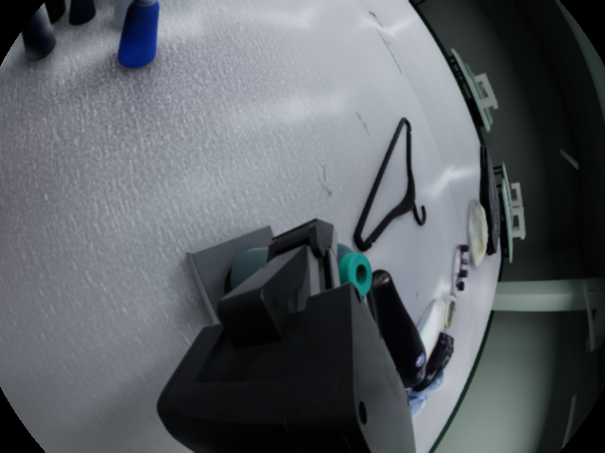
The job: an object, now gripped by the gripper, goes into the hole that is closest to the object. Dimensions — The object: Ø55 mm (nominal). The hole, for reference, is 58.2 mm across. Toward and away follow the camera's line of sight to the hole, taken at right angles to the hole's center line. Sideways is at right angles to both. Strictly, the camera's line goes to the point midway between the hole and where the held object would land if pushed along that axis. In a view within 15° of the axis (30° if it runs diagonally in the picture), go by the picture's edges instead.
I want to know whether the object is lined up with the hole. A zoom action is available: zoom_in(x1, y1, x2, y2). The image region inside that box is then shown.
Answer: zoom_in(190, 170, 440, 420)
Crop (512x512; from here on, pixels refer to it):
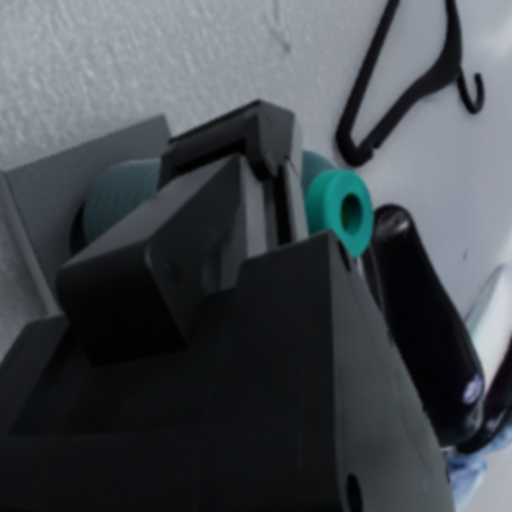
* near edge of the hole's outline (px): (72, 224)
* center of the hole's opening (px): (128, 240)
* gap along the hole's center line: 10.1 mm
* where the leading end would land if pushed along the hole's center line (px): (126, 219)
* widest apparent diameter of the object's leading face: 119 px
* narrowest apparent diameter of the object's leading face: 100 px
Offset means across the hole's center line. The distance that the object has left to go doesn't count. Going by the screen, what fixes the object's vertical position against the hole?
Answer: Bring it lower
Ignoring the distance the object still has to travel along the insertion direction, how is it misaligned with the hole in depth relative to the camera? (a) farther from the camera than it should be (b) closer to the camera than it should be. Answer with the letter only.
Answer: b
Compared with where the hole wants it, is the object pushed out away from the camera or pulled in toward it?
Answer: Pulled in
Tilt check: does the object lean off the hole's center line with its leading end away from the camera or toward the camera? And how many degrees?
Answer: toward, 6 deg
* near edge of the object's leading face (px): (83, 204)
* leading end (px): (135, 222)
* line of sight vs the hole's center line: 25 deg
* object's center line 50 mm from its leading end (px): (208, 221)
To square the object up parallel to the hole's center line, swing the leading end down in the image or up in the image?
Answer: up
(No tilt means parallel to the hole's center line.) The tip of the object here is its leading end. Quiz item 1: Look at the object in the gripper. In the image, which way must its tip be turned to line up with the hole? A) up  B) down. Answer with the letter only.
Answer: A
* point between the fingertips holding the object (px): (293, 197)
